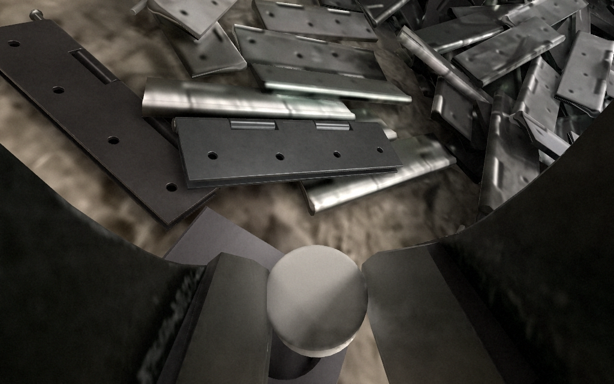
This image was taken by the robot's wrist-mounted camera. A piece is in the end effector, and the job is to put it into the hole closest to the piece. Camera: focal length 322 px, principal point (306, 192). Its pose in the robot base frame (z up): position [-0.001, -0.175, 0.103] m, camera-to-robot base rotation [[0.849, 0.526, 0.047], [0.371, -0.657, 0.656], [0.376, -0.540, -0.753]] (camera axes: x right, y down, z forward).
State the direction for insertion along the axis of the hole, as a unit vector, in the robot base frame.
[0.00, 0.00, -1.00]

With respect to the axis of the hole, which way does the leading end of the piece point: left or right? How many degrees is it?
right, 25°

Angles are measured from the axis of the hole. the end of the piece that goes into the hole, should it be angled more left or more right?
left

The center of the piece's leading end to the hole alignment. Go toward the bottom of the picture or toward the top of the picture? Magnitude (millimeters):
down, 3.5 mm

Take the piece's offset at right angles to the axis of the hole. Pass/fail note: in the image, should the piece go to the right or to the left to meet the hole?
To the left

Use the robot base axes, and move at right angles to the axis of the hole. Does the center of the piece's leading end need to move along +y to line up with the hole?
no

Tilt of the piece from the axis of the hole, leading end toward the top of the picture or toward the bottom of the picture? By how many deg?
up, 2°

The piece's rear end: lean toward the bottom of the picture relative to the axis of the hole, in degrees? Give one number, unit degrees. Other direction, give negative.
+2

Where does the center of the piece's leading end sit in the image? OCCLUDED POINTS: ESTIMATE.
(316, 305)

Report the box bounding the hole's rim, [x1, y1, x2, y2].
[236, 277, 328, 379]

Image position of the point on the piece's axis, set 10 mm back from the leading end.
(315, 297)

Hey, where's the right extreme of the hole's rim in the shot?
(328, 328)

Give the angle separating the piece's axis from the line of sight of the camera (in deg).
14°

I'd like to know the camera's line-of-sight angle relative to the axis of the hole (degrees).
23°

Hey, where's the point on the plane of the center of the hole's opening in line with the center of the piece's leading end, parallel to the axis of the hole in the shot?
(302, 315)

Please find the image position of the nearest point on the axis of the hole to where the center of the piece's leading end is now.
(297, 315)
